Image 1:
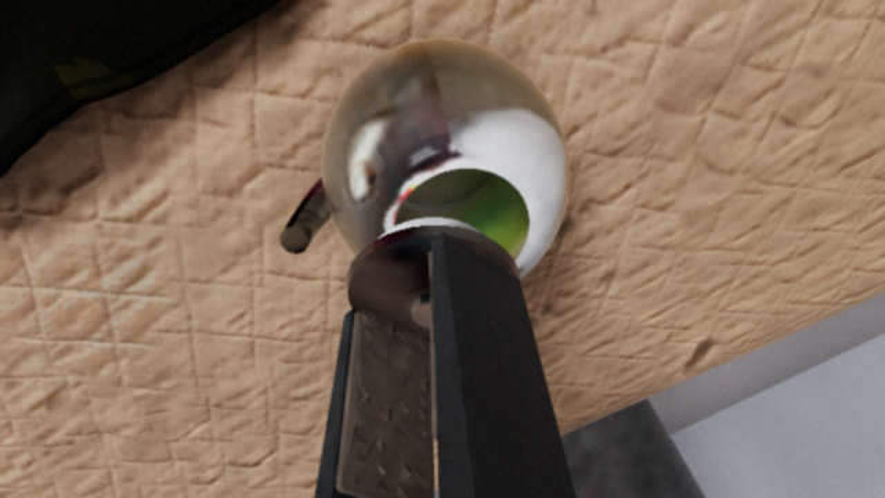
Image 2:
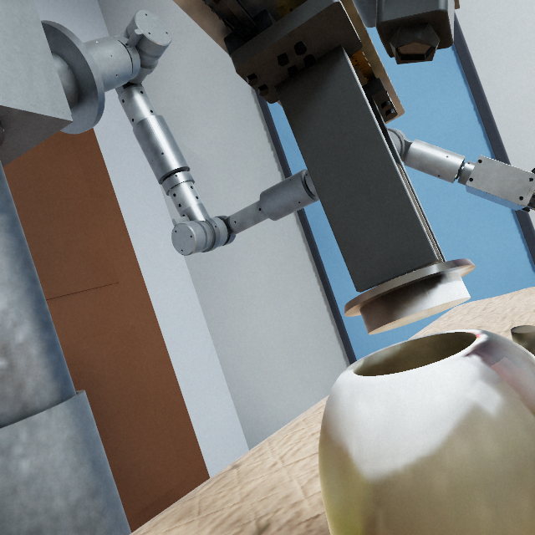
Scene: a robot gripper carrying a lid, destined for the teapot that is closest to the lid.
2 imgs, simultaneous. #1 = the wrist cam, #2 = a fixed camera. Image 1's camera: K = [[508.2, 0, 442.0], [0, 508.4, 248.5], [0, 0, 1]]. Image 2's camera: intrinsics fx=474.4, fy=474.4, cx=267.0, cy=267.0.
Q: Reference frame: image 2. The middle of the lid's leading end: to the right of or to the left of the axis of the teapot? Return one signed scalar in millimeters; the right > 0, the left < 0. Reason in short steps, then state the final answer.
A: Leading end at (418,316), teapot at (412,352)
Gap along the axis ≈ 9.0 mm
Pushed straight in, it lands at (427,342)
Its miss has a component of 17.7 px to the right
Scale that way ≈ 3.16 px/mm
Offset = 17.7 / 3.16 = 5.6 mm
Final answer: 5.6
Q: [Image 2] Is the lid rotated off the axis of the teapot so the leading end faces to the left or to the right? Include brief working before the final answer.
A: Leading end at (418,316)
10 mm back along its center line: (406,289)
If it were straight, that would be at (408,288)
The difference has a component of 1.6 px to the left
At about 3.05 px/mm, that's 1.6 / 3.05 = 0.5 mm
Its back end leans asin(0.5 / 10) = 3° that way, so its leading end points to the right
Final answer: Right
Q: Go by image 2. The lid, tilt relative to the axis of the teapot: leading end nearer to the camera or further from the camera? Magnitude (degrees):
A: 13 deg nearer
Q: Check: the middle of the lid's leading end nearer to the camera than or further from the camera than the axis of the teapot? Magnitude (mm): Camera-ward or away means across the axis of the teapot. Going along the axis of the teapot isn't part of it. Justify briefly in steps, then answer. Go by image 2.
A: Image 2: leading end at (418,316), teapot at (412,352)
Image 1: leading end at (432,265), teapot at (462,232)
Let g be the gap along the axis, d the offset away from image 2's camera, and s the offset to the right in image 2
s ≈ 5.6 mm
In image 2 it looks 10.8 mm out along the axis: 0.98 g + 0.22 d = 10.8
In image 1 it looks -10.5 mm across the axis (right is positive): -0.73 d - 0.68 s = -10.5
Solving: g = 9.0 mm, d = 9.2 mm
Final answer: 9.2 mm further
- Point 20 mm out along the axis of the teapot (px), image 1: (473,271)
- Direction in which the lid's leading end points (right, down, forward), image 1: [-0.04, -0.71, 0.71]
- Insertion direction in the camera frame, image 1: [-0.12, -0.53, 0.84]
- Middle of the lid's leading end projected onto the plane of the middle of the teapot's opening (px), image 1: (429,248)
